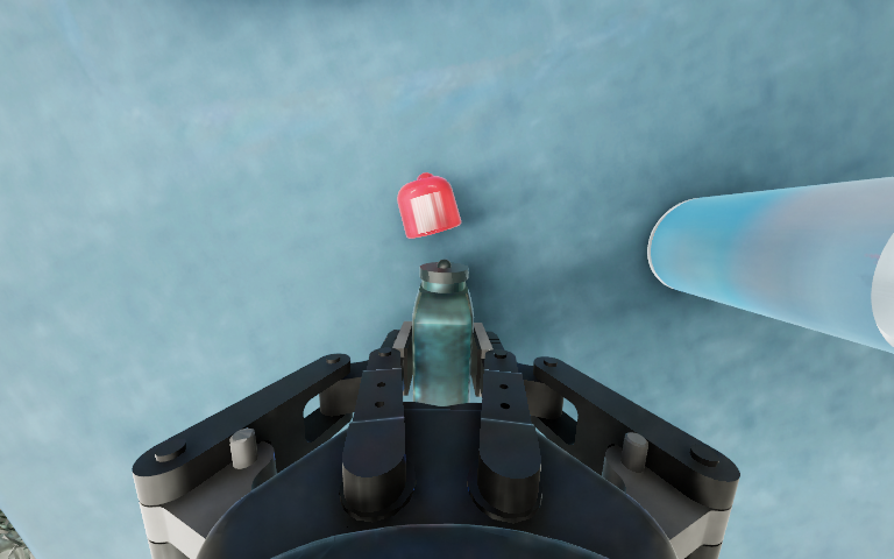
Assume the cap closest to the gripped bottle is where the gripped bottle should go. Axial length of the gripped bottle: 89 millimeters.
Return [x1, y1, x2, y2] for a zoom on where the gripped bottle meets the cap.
[360, 200, 610, 450]
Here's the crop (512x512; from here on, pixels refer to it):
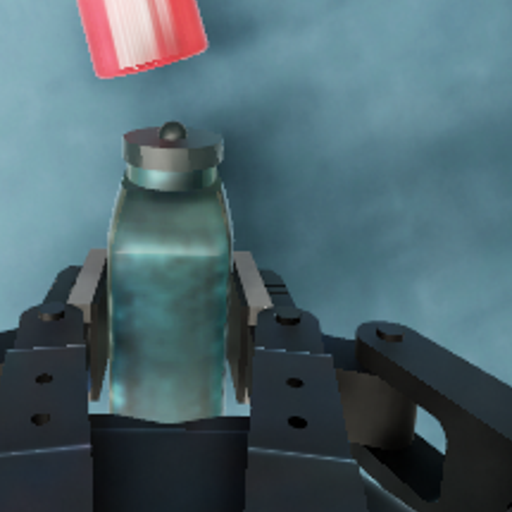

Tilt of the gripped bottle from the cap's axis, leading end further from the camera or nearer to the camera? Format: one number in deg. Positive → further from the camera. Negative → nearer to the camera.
-1.9

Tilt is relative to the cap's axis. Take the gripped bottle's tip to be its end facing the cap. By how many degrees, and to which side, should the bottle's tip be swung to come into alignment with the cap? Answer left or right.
16.0 degrees, left
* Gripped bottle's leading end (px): [173, 120]
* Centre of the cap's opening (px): [153, 63]
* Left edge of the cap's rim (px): [104, 76]
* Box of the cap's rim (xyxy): [105, 50, 201, 77]
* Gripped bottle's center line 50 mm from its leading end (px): [169, 312]
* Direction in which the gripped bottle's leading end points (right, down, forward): [0.02, -0.96, -0.27]

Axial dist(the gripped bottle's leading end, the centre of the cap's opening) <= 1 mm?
No
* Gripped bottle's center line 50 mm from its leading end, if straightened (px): [223, 308]
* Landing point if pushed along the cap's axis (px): [158, 65]
